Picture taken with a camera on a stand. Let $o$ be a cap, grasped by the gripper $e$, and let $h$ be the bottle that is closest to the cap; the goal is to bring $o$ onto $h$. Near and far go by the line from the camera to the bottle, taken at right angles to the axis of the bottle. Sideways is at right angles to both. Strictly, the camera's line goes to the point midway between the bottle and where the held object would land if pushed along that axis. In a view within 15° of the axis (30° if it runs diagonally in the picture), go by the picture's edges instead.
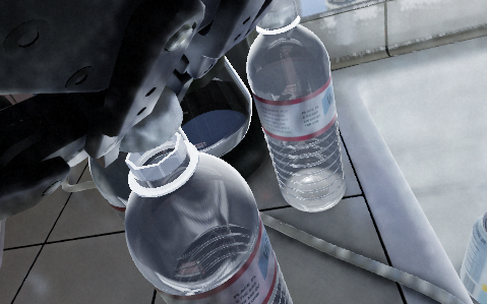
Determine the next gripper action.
Swing the cap's upper end 8° away from the camera, pivoting on its lower end. Shift the cap 2.1 mm left. Then slide it straight on.
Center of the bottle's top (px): (153, 147)
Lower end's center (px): (146, 124)
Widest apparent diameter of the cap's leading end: 78 px
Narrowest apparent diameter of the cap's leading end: 47 px
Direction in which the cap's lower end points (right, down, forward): [0.18, 0.76, 0.63]
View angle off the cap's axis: 51°
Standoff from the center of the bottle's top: 10.8 mm
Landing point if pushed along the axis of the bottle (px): (157, 144)
